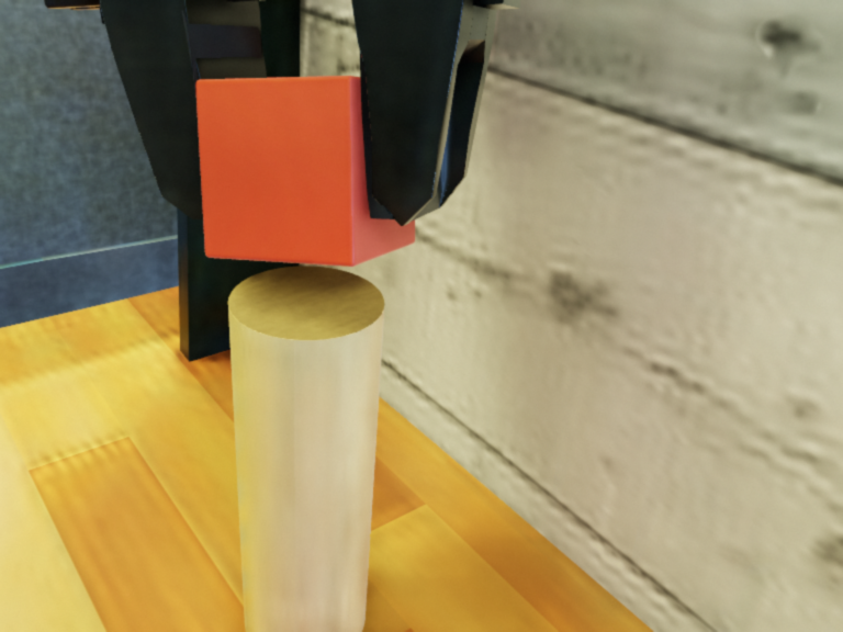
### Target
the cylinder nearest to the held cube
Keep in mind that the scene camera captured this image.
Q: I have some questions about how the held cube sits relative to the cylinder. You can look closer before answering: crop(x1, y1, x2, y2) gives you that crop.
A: crop(120, 50, 500, 430)
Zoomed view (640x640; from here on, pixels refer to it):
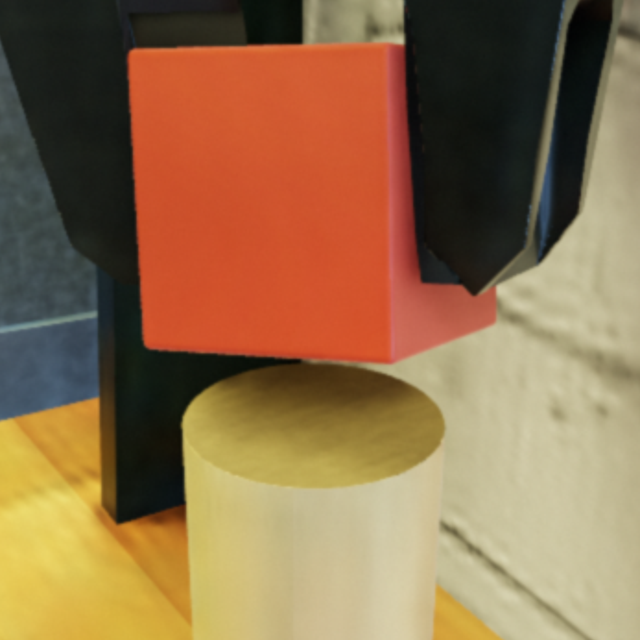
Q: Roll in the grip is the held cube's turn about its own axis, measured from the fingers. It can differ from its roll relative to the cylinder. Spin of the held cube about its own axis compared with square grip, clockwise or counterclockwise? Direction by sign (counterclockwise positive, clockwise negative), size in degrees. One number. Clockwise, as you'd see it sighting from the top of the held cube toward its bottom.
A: -3
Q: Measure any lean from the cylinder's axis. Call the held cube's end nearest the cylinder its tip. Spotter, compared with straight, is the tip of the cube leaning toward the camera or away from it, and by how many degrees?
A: Toward the camera, 16°
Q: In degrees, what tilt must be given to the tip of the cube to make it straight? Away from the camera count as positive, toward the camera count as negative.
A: +16°
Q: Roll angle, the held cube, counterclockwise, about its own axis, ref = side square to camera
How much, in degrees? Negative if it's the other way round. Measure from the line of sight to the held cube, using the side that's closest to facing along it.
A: -28
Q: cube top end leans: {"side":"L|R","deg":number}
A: {"side":"L","deg":2}
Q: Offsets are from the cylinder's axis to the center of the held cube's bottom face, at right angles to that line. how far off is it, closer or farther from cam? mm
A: farther, 4.8 mm
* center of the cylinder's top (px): (315, 420)
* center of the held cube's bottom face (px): (330, 337)
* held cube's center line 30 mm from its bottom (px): (321, 57)
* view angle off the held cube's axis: 81°
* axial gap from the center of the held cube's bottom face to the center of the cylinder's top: 8.0 mm
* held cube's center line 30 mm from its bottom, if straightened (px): (333, 66)
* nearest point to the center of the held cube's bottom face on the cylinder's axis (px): (316, 355)
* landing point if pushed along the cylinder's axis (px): (329, 400)
